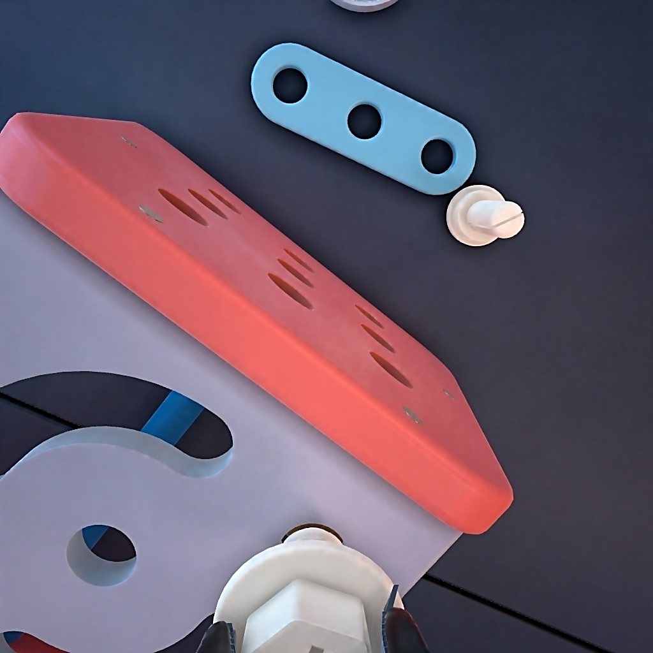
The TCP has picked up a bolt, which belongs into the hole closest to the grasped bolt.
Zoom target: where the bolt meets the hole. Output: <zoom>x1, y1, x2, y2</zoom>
<zoom>170, 400, 420, 650</zoom>
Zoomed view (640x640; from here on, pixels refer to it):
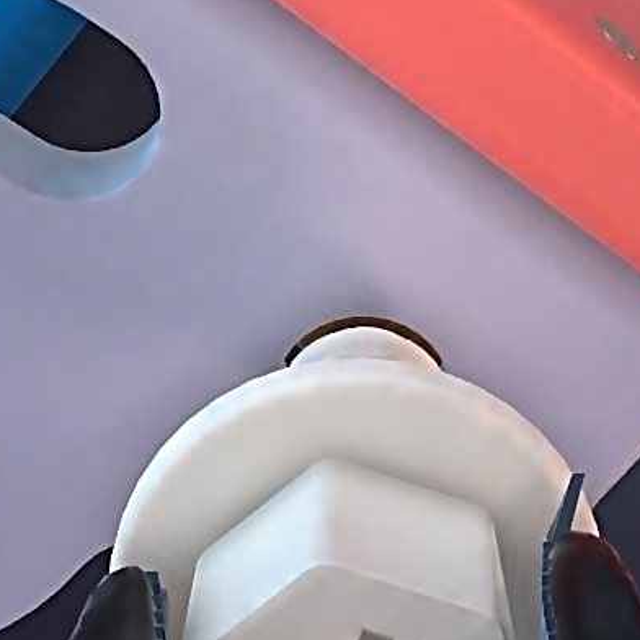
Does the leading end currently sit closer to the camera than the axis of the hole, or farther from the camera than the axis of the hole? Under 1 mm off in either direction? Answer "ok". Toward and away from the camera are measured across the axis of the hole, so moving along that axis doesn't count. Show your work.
Leading end at (359, 392), hole at (362, 397)
Gap along the axis ≈ 5.5 mm
Pushed straight in, it lands at (361, 355)
Its miss has a component of 41.5 px closer to the camera
Scale that way ≈ 10.27 px/mm
Offset = 41.5 / 10.27 = 4.0 mm
Final answer: closer
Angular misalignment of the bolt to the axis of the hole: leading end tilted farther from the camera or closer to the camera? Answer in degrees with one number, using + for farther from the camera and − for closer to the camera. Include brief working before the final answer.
Leading end at (359, 392)
20 mm back along its center line: (354, 542)
If it were straight, that would be at (354, 560)
The difference has a component of 17.6 px closer to the camera
At about 12.35 px/mm, that's 17.6 / 12.35 = 1.4 mm
Its back end leans asin(1.4 / 20) = 4° that way, so its leading end points farther from the camera
Final answer: 4
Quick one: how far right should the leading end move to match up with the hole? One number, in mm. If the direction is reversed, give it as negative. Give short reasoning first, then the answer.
Leading end at (359, 392), hole at (362, 397)
Gap along the axis ≈ 5.5 mm
Pushed straight in, it lands at (361, 355)
Its miss has a component of 3.0 px left
Scale that way ≈ 11.48 px/mm
Offset = 3.0 / 11.48 = 0.3 mm
Final answer: 0.3
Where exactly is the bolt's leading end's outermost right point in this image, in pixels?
(437, 394)
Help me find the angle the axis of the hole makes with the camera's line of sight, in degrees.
34°
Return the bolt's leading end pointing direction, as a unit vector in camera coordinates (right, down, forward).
[-0.01, -0.15, 0.99]
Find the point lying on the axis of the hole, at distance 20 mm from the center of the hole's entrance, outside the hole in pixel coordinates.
(358, 556)
